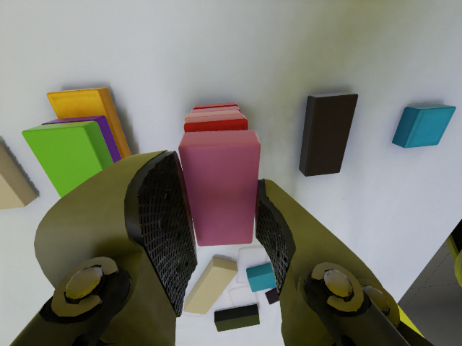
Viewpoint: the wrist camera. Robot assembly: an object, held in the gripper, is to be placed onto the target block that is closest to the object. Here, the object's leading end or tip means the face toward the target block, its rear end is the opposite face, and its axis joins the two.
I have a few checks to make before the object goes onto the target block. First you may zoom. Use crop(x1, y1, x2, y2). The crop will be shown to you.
crop(130, 120, 310, 300)
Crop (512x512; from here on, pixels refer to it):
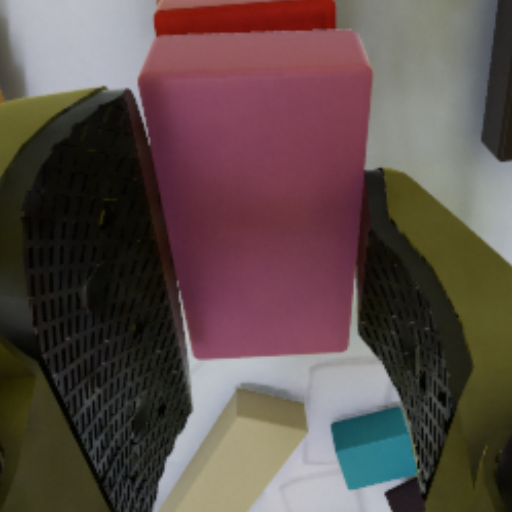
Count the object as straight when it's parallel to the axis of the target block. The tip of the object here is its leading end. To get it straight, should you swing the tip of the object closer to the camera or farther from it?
farther
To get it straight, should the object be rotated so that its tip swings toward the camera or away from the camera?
Away from the camera
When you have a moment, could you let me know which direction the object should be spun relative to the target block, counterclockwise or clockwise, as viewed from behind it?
Counterclockwise
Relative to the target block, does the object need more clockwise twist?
No.
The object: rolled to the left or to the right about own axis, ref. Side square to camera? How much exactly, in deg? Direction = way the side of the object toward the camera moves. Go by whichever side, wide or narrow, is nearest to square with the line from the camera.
1° left
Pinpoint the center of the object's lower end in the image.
(263, 192)
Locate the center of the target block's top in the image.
(260, 167)
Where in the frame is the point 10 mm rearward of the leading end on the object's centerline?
(264, 233)
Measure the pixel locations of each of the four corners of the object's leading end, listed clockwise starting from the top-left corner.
(150, 32), (359, 26), (340, 299), (198, 306)
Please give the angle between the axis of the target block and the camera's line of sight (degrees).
30
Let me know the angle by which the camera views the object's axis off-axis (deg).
40
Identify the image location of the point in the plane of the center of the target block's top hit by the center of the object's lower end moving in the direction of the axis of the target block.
(261, 169)
